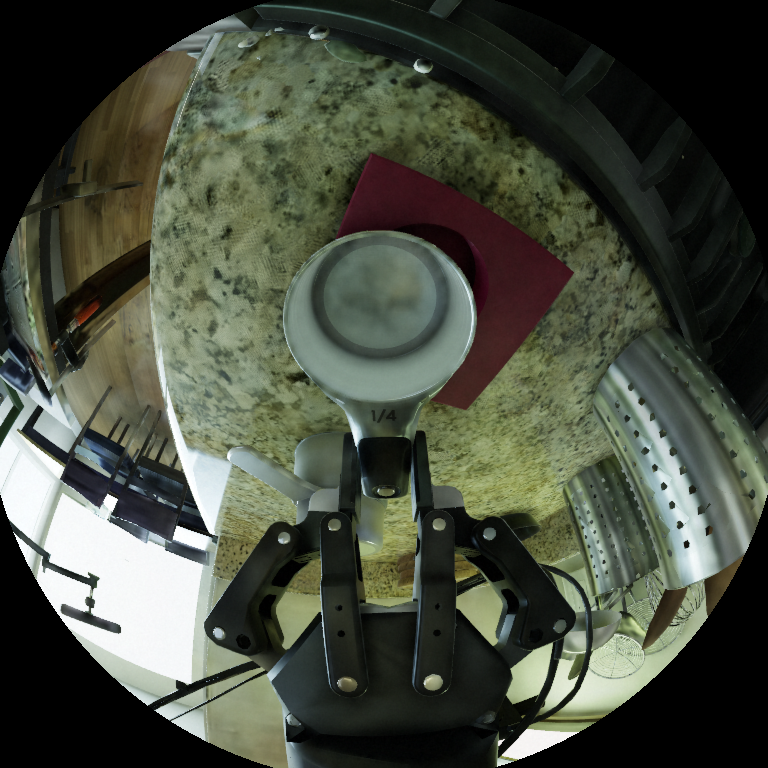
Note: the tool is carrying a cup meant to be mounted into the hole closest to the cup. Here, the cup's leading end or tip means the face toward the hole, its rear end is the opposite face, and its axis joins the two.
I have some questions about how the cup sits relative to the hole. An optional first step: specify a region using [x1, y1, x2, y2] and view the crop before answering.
[180, 110, 610, 540]
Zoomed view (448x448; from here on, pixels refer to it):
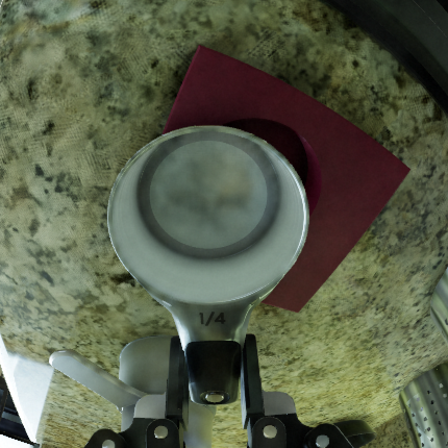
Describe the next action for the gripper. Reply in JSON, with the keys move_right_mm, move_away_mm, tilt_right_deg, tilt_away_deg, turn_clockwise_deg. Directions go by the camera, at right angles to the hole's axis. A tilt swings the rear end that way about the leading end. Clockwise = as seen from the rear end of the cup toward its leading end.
{"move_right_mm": 17.0, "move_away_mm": 4.1, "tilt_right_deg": 0, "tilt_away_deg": 5, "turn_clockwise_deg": 0}
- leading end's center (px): (208, 197)
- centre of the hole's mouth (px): (252, 189)
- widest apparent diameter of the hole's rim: 143 px
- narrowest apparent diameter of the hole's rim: 128 px
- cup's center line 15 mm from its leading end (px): (208, 214)
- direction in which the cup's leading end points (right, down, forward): [-0.01, -0.63, 0.78]
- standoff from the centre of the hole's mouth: 8.0 mm
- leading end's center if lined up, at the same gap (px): (255, 198)
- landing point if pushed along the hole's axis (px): (207, 188)
